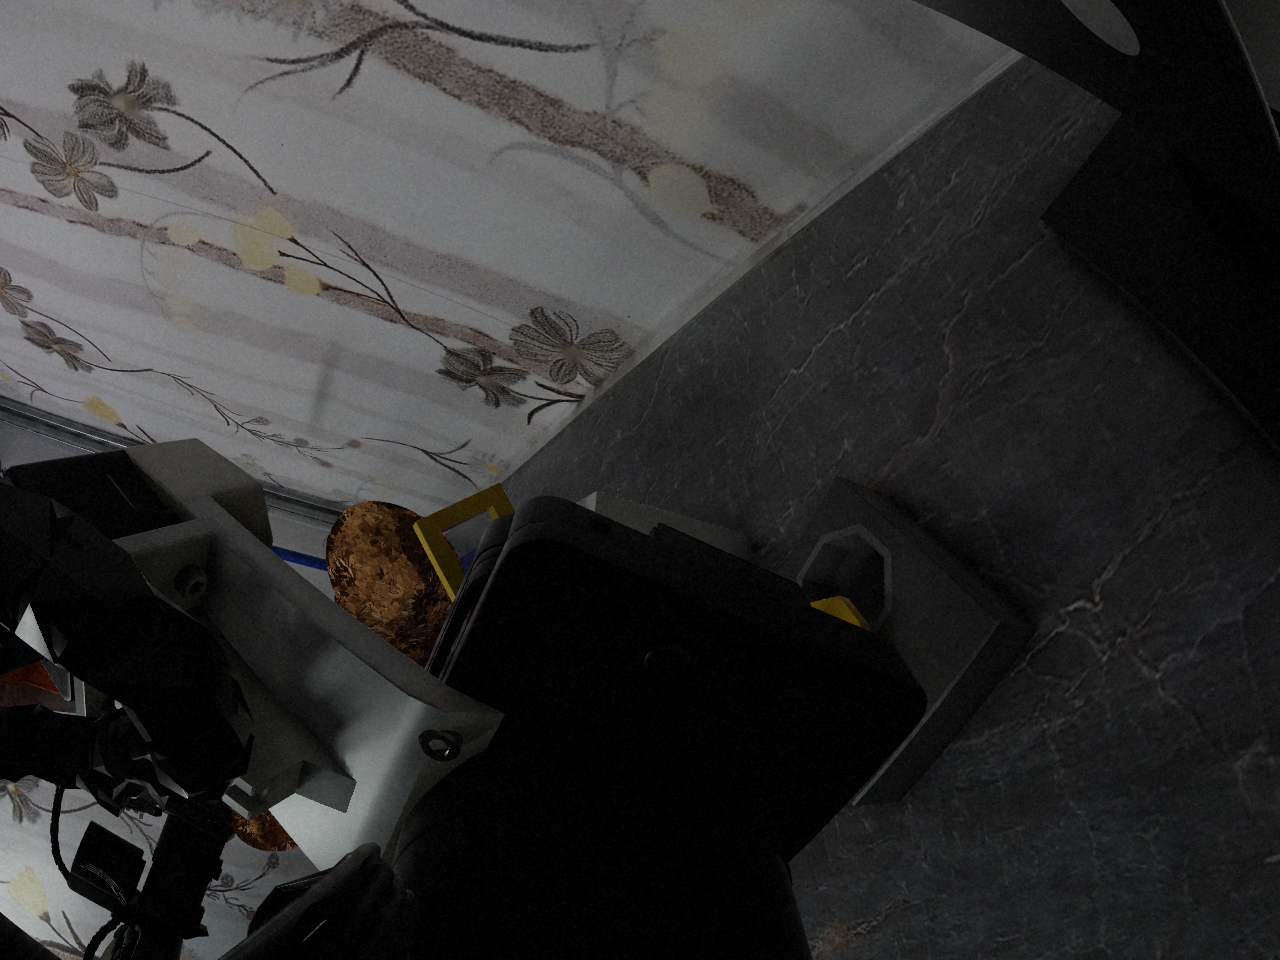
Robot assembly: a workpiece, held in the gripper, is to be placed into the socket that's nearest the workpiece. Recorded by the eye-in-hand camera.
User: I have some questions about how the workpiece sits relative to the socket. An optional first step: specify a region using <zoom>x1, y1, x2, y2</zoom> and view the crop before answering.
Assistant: <zoom>590, 490, 1060, 960</zoom>
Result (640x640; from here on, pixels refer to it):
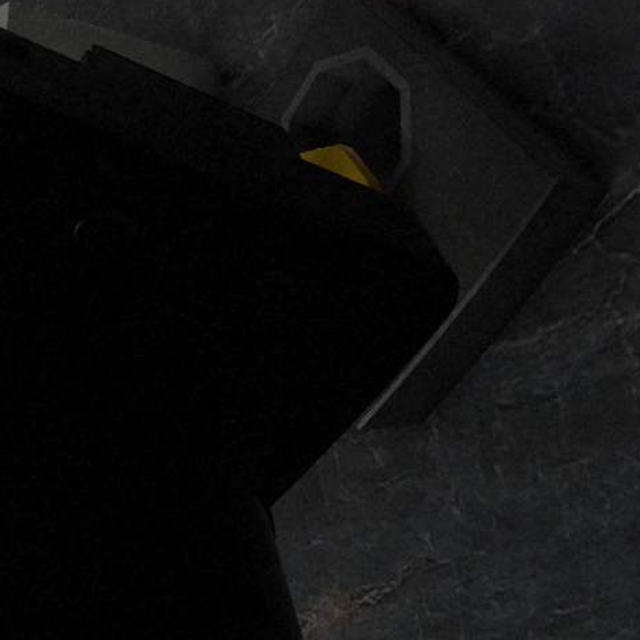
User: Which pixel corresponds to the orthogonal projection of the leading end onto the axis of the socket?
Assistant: (325, 134)
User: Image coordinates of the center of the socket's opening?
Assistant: (341, 138)
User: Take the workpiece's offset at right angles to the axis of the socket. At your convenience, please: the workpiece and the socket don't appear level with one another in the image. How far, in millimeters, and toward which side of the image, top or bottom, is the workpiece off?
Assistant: Toward the bottom, 22.7 mm
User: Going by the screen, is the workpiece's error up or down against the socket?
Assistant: The error is down on the screen.
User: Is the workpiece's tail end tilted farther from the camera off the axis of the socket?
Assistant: Yes
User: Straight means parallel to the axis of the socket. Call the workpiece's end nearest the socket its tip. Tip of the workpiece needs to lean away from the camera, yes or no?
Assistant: Yes
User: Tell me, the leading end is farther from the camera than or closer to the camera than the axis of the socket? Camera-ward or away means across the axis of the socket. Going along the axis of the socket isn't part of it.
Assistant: Closer
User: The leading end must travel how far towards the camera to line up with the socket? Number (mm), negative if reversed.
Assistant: -6.0
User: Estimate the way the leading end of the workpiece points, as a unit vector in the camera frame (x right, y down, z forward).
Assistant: [0.86, 0.35, 0.36]
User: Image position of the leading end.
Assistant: (323, 226)
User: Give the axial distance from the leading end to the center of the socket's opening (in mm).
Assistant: 5.9
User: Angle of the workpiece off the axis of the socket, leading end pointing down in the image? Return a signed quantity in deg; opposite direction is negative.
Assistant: 5
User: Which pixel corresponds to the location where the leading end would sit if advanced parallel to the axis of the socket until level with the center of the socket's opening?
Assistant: (339, 229)
